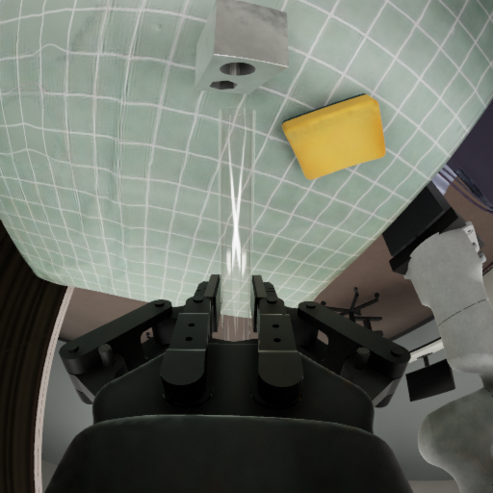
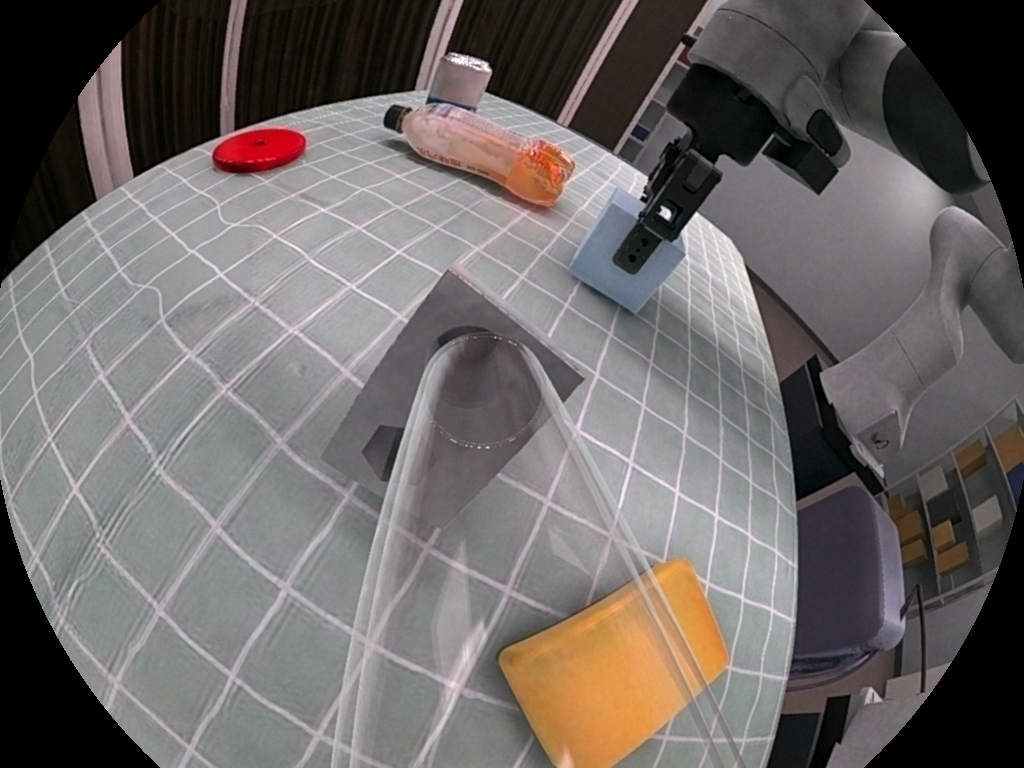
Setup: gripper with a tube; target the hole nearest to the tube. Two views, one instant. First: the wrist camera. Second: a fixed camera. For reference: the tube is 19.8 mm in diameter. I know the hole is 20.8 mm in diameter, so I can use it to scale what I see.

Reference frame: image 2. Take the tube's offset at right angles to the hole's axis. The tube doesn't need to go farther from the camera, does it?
Yes, it does.
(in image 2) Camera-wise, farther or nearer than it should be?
Nearer
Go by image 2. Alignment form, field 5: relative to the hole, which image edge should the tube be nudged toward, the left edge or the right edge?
Left edge
